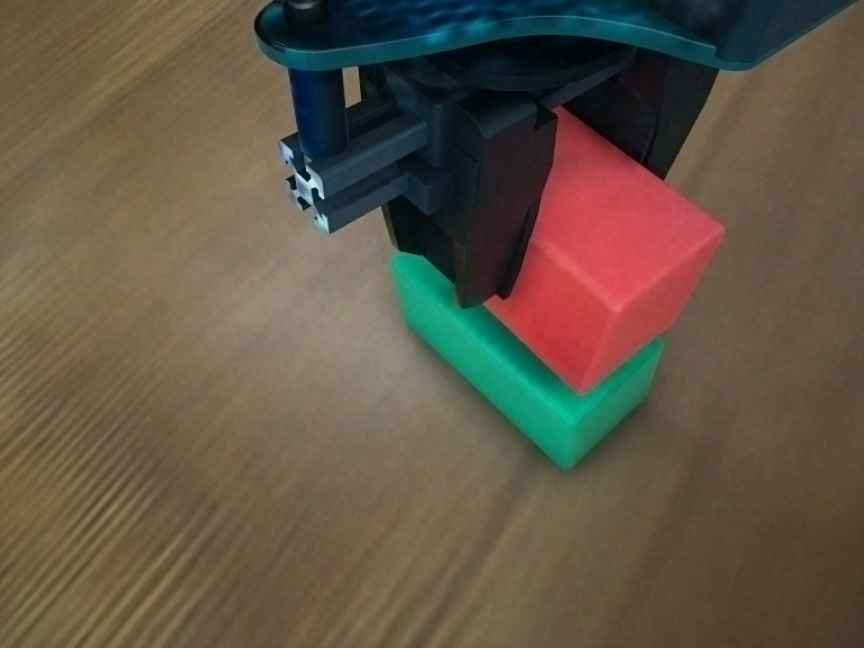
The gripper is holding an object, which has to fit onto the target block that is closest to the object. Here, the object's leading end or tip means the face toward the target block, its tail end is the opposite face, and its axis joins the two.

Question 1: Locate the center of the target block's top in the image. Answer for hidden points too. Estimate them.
(519, 296)
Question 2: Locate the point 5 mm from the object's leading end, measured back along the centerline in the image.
(527, 250)
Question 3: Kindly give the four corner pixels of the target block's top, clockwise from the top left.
(386, 259), (476, 190), (669, 337), (573, 427)
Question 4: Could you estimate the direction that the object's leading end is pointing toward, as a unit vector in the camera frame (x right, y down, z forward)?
[-0.04, 0.56, 0.82]
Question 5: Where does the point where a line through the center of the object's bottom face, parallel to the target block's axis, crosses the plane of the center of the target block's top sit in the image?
(523, 295)
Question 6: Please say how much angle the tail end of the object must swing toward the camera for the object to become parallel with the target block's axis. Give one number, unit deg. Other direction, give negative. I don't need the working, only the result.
+4
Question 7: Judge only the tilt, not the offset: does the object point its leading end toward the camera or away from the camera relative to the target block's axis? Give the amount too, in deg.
toward, 4°
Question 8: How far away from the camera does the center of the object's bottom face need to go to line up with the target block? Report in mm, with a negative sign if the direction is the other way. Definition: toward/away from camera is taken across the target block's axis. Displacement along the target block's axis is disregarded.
-0.2
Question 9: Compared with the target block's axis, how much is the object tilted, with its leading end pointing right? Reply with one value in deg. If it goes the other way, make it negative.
-8
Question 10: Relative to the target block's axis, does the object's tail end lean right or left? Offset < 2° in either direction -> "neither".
right
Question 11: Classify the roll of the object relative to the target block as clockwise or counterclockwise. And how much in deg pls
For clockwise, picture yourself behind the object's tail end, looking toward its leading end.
clockwise, 1°
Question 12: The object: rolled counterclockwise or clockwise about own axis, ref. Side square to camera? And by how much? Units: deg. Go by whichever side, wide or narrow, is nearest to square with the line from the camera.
clockwise, 36°
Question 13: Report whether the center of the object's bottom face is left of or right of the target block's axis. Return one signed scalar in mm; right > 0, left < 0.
+0.9
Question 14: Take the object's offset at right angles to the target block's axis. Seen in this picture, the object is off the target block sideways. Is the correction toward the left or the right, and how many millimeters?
Toward the left, 0.9 mm
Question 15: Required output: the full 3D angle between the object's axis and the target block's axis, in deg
9°
